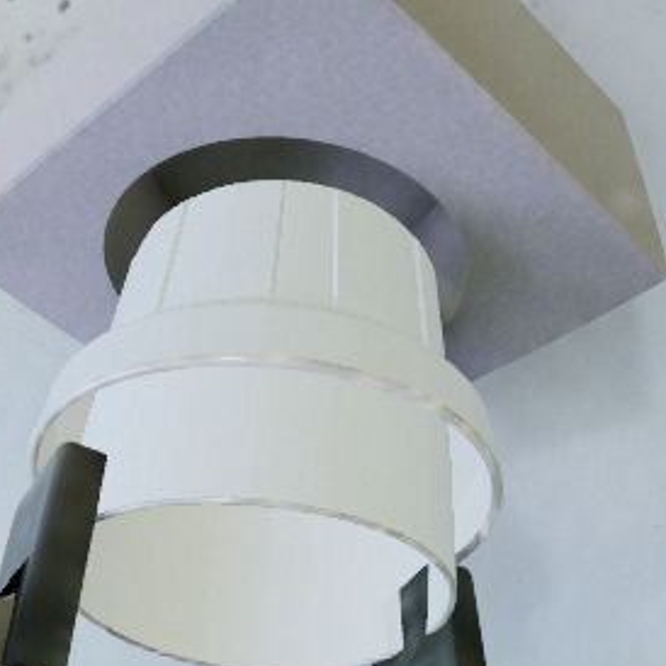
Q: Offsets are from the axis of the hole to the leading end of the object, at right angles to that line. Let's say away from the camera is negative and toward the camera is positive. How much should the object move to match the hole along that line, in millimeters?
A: -3.5 mm
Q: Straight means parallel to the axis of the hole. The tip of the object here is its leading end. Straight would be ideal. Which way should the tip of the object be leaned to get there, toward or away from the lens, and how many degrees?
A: Toward the lens, 4°
